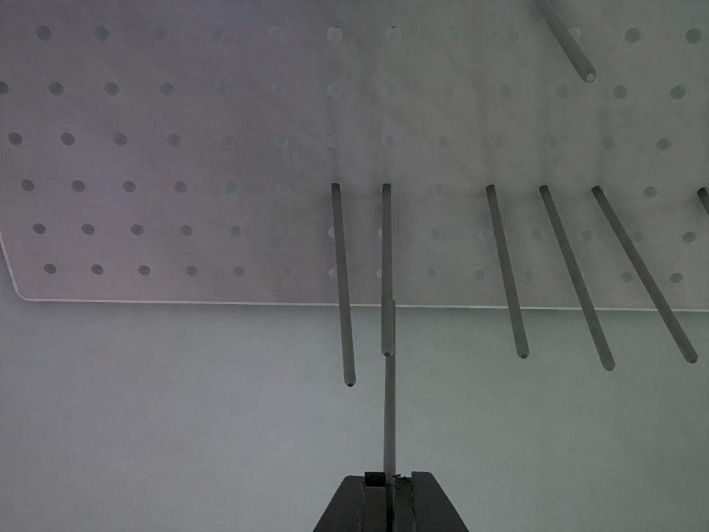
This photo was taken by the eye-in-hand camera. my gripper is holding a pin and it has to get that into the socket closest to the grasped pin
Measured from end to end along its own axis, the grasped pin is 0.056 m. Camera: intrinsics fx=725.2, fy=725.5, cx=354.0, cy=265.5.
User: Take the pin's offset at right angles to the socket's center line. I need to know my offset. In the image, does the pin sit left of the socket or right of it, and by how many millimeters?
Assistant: Right of it, 2 mm
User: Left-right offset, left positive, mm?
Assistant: -2 mm
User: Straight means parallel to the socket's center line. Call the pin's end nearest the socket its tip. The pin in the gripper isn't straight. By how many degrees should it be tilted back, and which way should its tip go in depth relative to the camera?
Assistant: 6°, tip toward the camera
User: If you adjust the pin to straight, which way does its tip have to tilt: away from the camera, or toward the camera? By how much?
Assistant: Toward the camera, 6 degrees
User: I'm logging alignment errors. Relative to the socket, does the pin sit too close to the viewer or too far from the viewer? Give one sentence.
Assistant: It sits too close to the viewer.
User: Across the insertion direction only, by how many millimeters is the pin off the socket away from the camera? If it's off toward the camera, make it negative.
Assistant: -2 mm
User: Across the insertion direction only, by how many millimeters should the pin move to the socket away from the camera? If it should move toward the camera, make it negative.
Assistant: +2 mm
